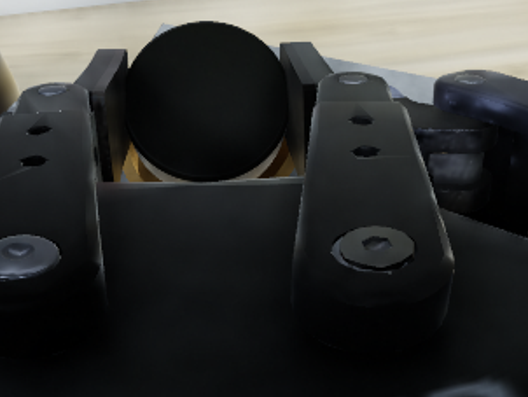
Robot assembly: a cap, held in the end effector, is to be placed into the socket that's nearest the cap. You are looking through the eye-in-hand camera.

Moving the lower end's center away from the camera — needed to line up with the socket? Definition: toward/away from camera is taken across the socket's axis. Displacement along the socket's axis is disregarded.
yes

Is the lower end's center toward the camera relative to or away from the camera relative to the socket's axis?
toward

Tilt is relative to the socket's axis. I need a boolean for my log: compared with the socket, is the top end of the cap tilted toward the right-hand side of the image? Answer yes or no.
yes

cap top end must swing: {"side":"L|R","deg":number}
{"side":"L","deg":3}

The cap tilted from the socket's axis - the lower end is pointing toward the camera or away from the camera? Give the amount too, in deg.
away, 23°

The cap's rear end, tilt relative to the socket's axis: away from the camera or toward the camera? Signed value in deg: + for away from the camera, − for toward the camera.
-23
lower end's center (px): [207, 117]
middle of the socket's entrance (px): [210, 132]
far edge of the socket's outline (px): [196, 73]
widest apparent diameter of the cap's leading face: 157 px
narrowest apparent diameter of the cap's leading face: 148 px
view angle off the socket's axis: 37°
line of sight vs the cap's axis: 16°
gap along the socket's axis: 10.5 mm
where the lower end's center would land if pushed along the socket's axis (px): [213, 141]
